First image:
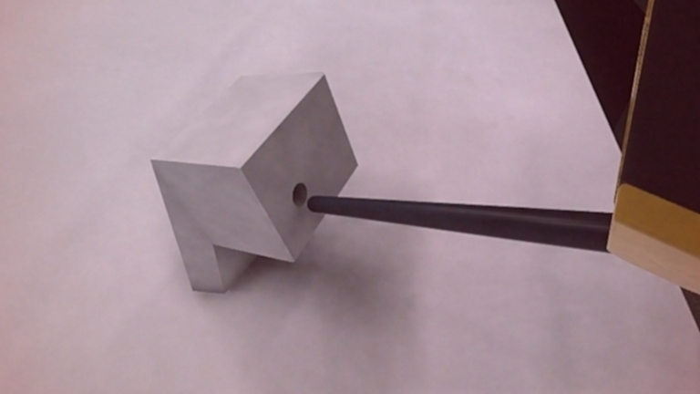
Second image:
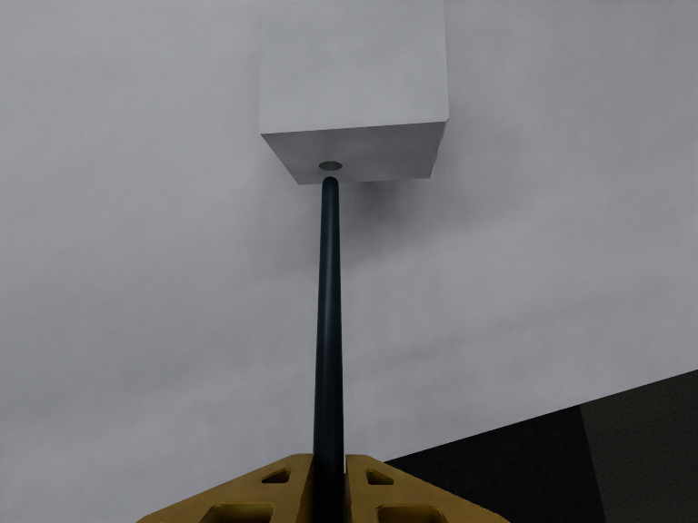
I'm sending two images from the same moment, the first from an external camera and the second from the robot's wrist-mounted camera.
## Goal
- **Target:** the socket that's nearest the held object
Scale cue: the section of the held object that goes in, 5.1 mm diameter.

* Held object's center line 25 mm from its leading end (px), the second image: (329, 269)

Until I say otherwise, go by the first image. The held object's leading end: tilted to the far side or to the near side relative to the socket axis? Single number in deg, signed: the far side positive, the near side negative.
+2

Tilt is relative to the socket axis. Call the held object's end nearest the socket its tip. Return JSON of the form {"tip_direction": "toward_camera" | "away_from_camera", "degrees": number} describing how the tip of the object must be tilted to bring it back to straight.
{"tip_direction": "toward_camera", "degrees": 2}
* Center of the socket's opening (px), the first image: (299, 194)
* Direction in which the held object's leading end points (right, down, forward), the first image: [-0.84, -0.07, 0.54]
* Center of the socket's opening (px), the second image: (330, 166)
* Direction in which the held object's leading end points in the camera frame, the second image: [0.00, -0.98, 0.18]
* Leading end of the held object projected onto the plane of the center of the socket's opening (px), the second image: (330, 169)
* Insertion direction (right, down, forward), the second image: [-0.01, -0.99, 0.14]
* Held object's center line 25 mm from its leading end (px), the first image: (395, 211)
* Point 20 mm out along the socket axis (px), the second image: (330, 240)

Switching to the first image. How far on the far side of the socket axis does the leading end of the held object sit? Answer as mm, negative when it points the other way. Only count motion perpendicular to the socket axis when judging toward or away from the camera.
+1.5
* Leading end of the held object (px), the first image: (309, 203)
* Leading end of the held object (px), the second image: (330, 177)
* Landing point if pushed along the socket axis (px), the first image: (302, 202)
